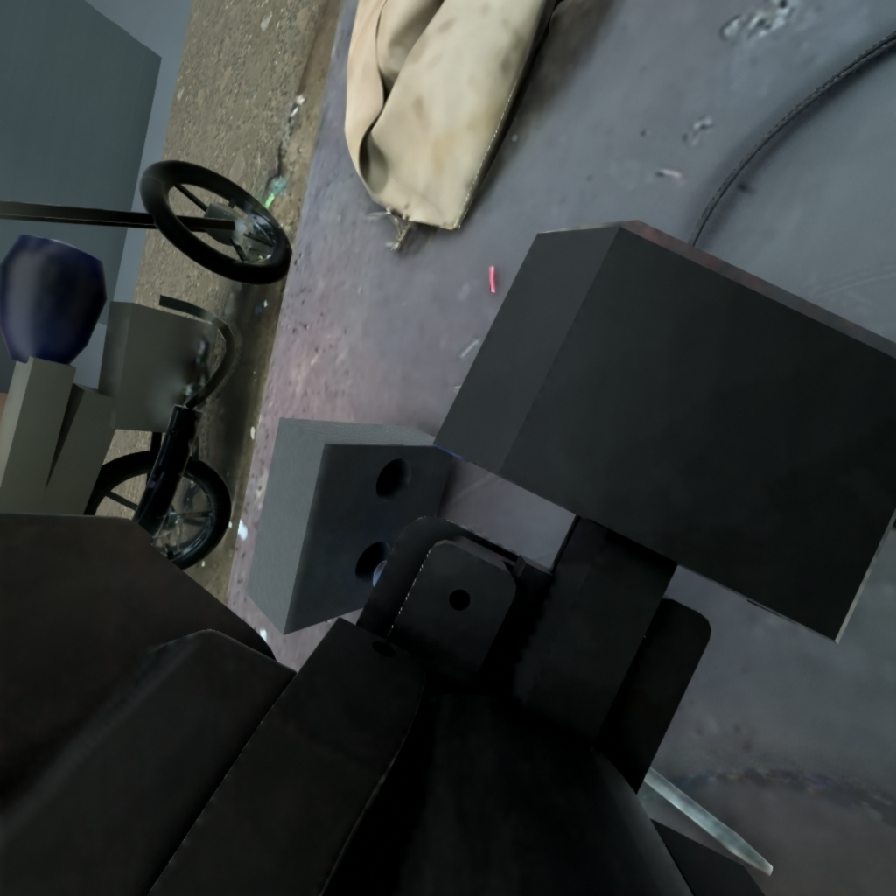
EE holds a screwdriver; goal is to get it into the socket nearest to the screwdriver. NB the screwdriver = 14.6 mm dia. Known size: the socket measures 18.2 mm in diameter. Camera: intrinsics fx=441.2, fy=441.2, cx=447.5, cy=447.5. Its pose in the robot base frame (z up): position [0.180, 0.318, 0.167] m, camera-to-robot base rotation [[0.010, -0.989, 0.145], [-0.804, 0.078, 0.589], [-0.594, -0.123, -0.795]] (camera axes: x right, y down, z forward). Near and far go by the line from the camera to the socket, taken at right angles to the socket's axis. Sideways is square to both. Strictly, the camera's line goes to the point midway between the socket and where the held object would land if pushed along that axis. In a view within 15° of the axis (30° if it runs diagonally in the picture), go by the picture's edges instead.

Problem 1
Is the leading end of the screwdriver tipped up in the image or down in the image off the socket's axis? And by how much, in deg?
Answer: 1° up
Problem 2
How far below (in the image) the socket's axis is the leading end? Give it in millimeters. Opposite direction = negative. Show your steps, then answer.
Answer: Leading end at [380, 569], socket at [373, 562]
Gap along the axis ≈ 5.2 mm
Pushed straight in, it lands at [372, 563]
Its miss has a component of 1.3 px down in the image
Scale that way ≈ 2.55 px/mm
Offset = 1.3 / 2.55 = 0.5 mm
Final answer: 0.5
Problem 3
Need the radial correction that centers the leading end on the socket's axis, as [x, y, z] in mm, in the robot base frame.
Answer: [0.4, -0.2, -0.2]
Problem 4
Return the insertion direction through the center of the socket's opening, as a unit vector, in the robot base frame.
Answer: [0.40, 0.92, 0.00]
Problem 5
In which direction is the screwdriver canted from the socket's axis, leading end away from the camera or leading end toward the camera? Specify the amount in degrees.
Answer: 5° toward
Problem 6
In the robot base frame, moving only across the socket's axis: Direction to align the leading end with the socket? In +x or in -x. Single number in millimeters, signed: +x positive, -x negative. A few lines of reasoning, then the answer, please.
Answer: Move down in the image ≈ -0.5 mm, along [-0.80, 0.35, 0.49]
Move away from the camera ≈ 0.0 mm, along [-0.45, 0.20, -0.87]
x: -0.5 × -0.8 + 0.0 × -0.45 = 0.4 mm
Final answer: 0.4
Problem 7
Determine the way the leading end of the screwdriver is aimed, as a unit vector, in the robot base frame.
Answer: [0.45, 0.89, 0.07]
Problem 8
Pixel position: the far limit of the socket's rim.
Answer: [384, 570]
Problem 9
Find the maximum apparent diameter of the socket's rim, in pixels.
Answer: 47
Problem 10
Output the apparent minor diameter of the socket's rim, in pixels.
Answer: 27
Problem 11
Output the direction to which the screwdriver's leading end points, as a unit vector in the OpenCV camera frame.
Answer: [-0.75, -0.39, 0.53]
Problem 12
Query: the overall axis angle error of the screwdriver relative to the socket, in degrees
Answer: 5
